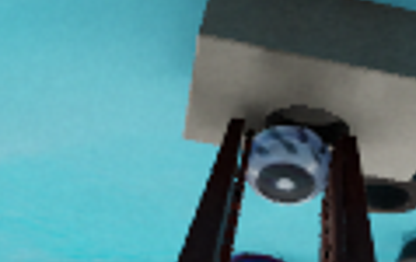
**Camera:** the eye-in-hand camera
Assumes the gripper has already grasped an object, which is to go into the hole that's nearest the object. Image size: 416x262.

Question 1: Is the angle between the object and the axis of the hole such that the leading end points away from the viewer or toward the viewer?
Away
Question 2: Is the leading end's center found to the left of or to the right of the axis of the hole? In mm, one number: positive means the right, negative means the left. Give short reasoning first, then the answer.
Leading end at (290, 147), hole at (306, 127)
Gap along the axis ≈ 4.3 mm
Pushed straight in, it lands at (292, 132)
Its miss has a component of 13.8 px to the left
Scale that way ≈ 3.59 px/mm
Offset = 13.8 / 3.59 = 3.8 mm
Answer: -3.8
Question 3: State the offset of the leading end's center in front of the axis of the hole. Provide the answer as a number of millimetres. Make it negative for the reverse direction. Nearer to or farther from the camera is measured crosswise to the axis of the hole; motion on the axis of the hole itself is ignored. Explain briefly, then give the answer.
Leading end at (290, 147), hole at (306, 127)
Gap along the axis ≈ 4.3 mm
Pushed straight in, it lands at (292, 132)
Its miss has a component of 6.3 px away from the viewer
Scale that way ≈ 1.67 px/mm
Offset = 6.3 / 1.67 = 3.8 mm
Answer: -3.8
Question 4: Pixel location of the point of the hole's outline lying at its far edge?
(304, 146)
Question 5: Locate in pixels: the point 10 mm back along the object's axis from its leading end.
(286, 178)
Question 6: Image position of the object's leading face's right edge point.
(326, 151)
